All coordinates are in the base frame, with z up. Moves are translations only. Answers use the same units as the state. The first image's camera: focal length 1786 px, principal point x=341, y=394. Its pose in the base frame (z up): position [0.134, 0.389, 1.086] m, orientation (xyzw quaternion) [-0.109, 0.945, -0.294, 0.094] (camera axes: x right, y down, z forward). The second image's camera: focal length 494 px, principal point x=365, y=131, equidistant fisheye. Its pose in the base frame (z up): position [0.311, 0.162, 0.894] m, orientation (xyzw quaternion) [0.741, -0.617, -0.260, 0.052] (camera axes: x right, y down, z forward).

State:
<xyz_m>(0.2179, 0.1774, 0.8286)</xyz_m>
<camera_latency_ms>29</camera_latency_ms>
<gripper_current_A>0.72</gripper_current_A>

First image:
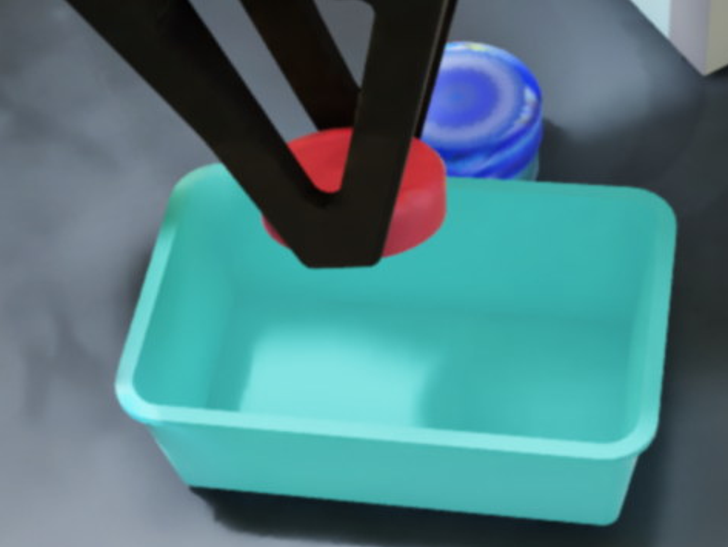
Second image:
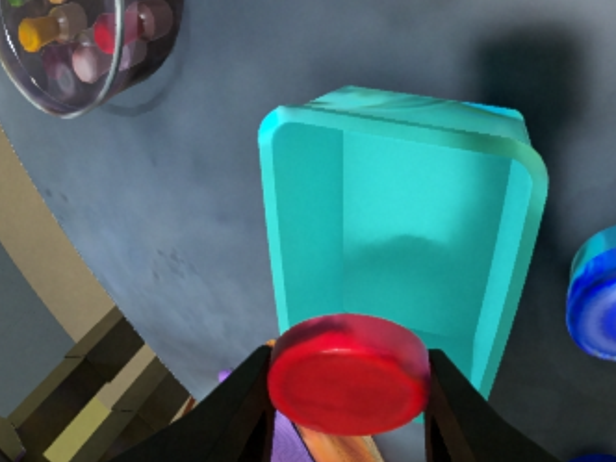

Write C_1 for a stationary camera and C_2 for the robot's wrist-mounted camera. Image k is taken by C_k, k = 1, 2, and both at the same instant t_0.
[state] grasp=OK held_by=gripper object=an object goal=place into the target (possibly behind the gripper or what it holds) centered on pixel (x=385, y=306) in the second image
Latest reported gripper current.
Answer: 0.72 A
